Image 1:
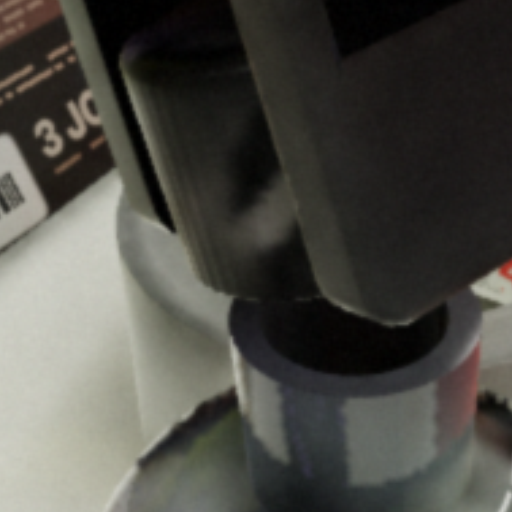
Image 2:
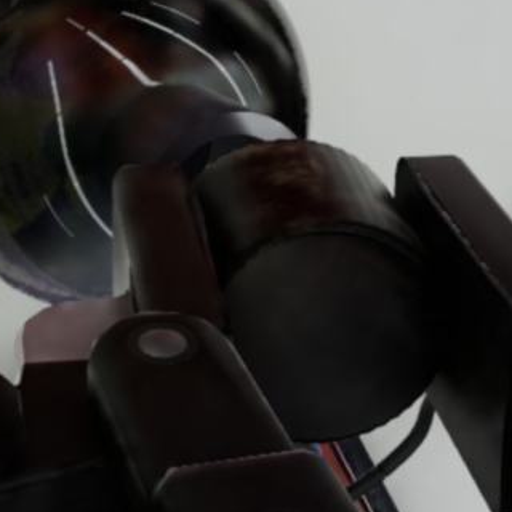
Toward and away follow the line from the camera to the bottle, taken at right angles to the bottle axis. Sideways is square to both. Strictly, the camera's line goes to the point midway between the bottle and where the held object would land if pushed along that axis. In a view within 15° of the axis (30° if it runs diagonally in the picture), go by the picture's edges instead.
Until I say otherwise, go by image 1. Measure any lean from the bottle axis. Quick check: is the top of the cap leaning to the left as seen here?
Yes.
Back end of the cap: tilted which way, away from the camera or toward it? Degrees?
Away from the camera, 8°
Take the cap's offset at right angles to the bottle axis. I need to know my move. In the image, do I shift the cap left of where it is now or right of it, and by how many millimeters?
Right of it, 0.7 mm
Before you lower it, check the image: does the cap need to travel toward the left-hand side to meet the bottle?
No
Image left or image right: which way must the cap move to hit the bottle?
Image right
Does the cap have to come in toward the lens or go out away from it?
out
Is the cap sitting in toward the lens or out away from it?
in
